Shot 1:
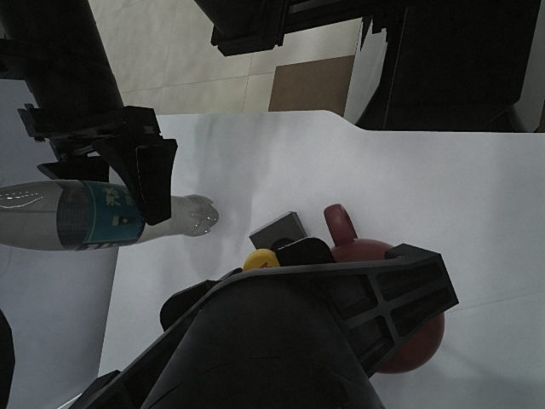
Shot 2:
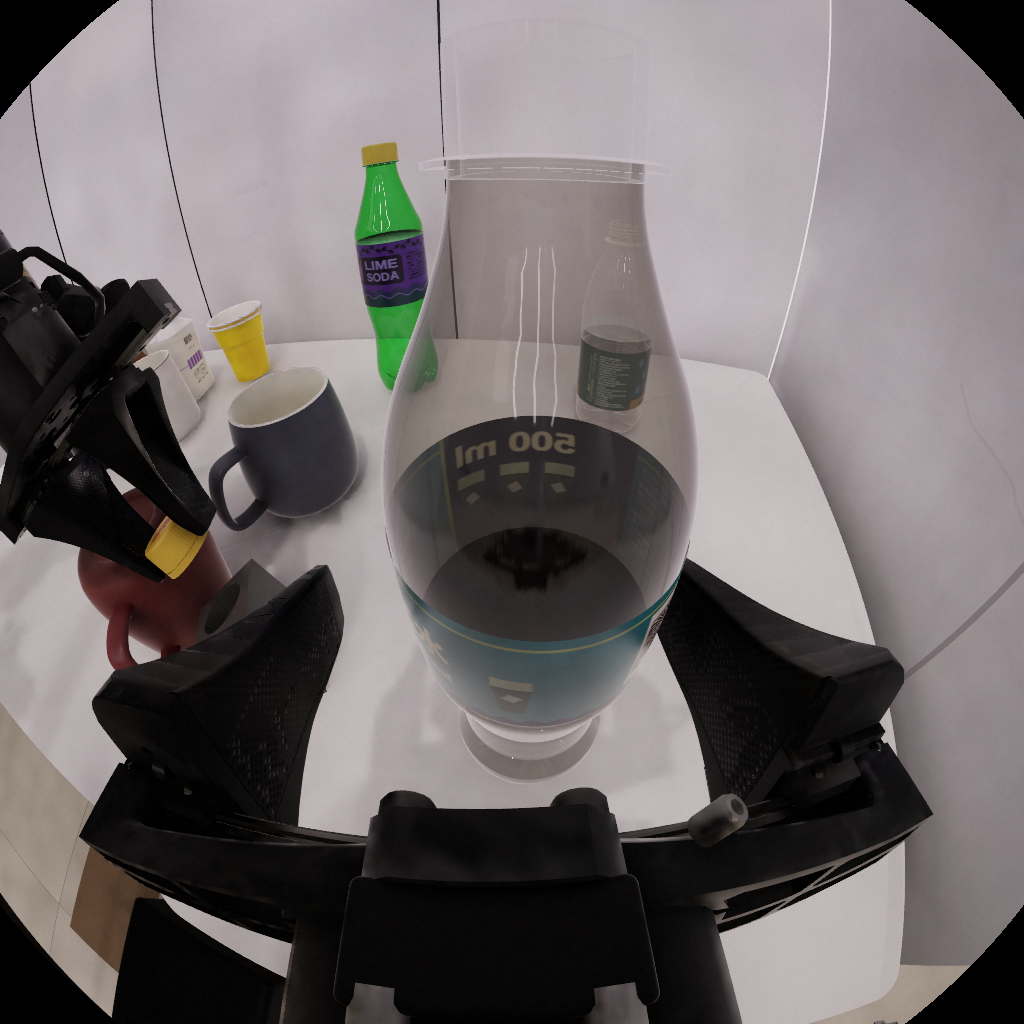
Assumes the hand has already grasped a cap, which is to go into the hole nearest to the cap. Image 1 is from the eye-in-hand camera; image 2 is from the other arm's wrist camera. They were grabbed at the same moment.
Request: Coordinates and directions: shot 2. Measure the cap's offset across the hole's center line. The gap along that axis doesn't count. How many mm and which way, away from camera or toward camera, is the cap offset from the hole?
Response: 18.4 mm toward the camera.
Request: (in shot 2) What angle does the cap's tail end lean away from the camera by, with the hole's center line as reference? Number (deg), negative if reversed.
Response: -1
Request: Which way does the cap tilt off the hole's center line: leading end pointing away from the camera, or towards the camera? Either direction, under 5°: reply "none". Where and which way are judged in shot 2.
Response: none
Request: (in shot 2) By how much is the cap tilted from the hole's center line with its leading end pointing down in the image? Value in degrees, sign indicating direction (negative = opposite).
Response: -2
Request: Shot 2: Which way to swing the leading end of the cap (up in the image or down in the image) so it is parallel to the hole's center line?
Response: down
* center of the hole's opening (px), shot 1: [285, 253]
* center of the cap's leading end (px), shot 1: [262, 267]
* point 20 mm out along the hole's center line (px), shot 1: [287, 259]
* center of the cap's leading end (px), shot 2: [189, 551]
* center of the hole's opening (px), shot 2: [221, 608]
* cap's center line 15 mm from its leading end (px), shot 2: [165, 531]
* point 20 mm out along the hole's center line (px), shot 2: [192, 585]
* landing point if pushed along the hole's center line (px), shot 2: [243, 595]
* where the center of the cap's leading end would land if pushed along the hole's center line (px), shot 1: [263, 255]
